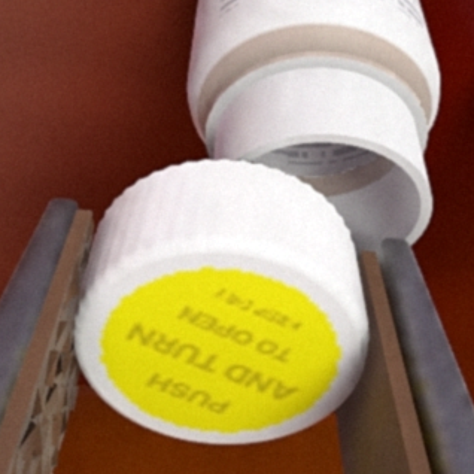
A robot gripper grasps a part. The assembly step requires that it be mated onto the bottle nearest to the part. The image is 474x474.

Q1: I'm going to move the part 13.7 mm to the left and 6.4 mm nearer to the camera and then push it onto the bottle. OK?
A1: No. That move goes the wrong way. Swing the part's back end 10 degrees further from the camera, pivoting on its leading end. Shift the part 13.7 mm to the right and 6.4 mm nearer to the camera. Then guide it straight on.

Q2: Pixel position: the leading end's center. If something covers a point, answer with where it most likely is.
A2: x=223, y=264

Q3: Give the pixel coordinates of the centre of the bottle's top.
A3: x=319, y=211

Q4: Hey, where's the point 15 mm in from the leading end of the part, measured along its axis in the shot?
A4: x=219, y=356

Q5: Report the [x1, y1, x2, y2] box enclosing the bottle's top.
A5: [209, 133, 432, 275]

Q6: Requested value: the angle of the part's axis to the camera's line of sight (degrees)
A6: 46 degrees

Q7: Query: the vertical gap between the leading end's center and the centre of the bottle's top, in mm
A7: 4.7 mm

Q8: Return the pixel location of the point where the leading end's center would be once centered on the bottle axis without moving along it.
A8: x=321, y=239

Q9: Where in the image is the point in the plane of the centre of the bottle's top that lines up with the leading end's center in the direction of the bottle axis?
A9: x=224, y=237
